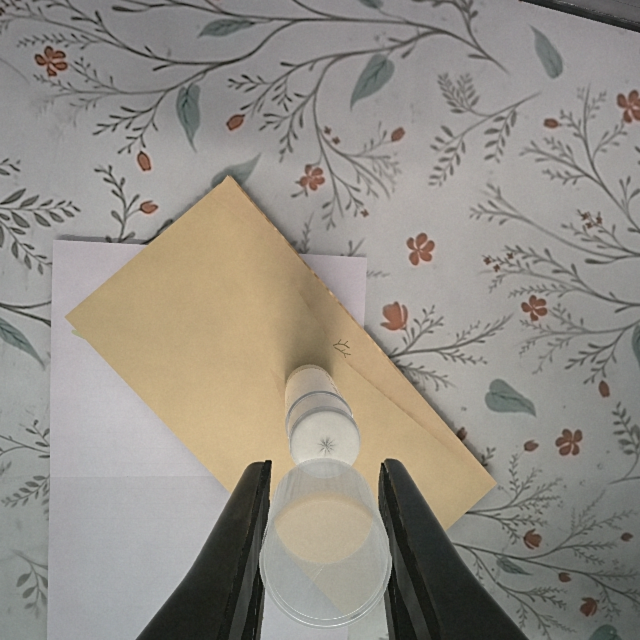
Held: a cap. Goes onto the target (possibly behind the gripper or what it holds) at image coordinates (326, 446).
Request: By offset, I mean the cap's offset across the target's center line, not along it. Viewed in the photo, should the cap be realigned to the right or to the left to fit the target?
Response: Right

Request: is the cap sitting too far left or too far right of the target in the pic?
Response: too far left

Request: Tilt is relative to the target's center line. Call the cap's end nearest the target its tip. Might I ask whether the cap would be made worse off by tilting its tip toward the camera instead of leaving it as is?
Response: No

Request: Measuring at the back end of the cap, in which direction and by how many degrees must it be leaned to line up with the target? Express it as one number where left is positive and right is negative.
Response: -3°

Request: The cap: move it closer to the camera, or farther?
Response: Closer
